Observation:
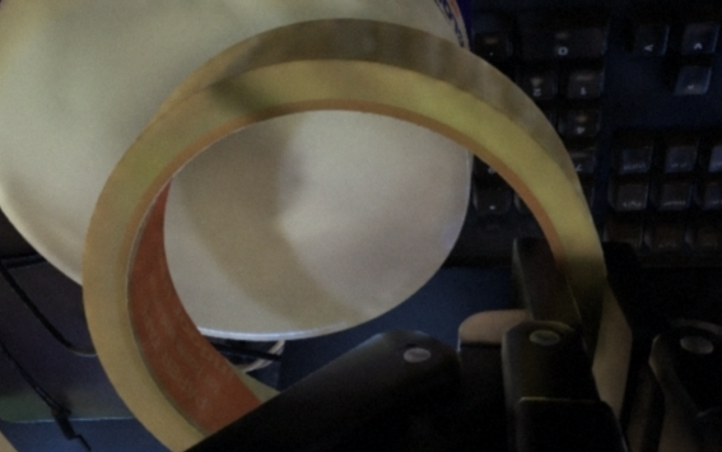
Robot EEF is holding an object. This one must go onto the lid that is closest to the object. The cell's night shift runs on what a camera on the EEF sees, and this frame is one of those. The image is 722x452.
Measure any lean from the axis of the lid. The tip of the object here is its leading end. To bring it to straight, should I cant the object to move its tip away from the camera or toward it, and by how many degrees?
Tip toward the camera, 16°
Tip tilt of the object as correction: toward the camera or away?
As correction, the tip should be tilted 16° toward the camera.
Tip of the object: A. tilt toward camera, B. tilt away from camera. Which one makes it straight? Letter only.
A
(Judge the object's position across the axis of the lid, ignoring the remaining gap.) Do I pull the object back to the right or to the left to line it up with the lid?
left
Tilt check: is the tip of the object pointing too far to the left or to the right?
right
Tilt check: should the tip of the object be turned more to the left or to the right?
left
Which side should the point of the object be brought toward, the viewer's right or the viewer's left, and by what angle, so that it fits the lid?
The viewer's left, 3°
